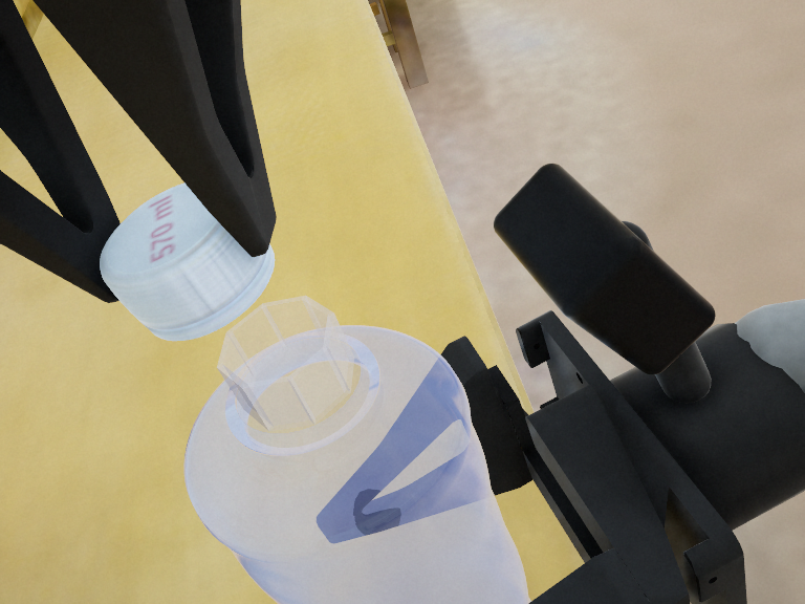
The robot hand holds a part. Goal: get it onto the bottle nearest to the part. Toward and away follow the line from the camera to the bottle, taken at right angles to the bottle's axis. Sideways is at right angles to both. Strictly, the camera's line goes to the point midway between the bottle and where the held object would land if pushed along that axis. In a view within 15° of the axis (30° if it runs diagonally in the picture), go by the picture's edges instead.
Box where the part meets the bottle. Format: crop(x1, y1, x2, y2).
crop(0, 140, 370, 510)
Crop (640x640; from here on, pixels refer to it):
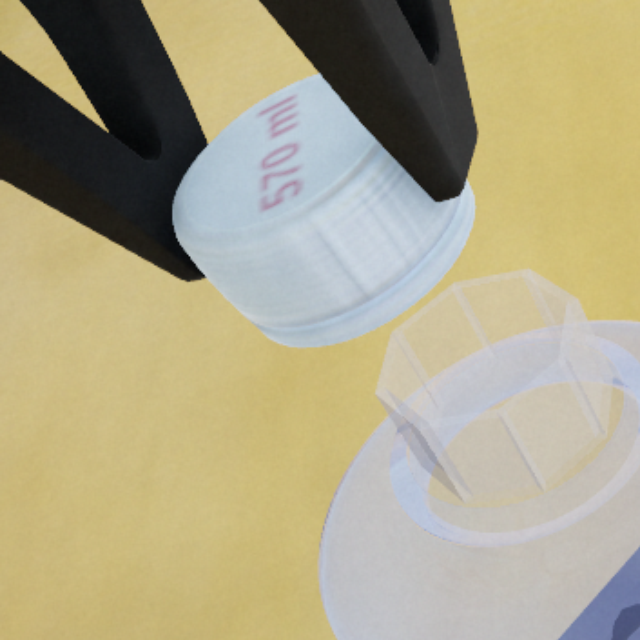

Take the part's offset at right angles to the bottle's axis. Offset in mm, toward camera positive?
-14 mm

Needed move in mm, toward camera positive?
14 mm

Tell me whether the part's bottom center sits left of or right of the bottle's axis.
left

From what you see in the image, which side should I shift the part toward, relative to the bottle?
The right

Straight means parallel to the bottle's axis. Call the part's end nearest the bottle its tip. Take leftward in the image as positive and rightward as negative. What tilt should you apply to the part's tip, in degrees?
5°

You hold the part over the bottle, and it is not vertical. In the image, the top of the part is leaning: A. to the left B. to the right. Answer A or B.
A

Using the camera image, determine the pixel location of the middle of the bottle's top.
[476, 345]

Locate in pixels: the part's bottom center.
[365, 254]

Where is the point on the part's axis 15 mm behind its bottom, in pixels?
[301, 169]

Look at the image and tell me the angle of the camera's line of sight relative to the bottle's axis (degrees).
50 degrees

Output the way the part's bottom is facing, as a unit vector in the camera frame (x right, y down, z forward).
[0.37, 0.68, 0.64]

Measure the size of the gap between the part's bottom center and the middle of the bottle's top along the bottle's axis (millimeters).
10 mm

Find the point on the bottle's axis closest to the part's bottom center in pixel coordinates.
[445, 288]

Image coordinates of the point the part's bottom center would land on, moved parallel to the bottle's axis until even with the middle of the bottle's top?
[397, 310]
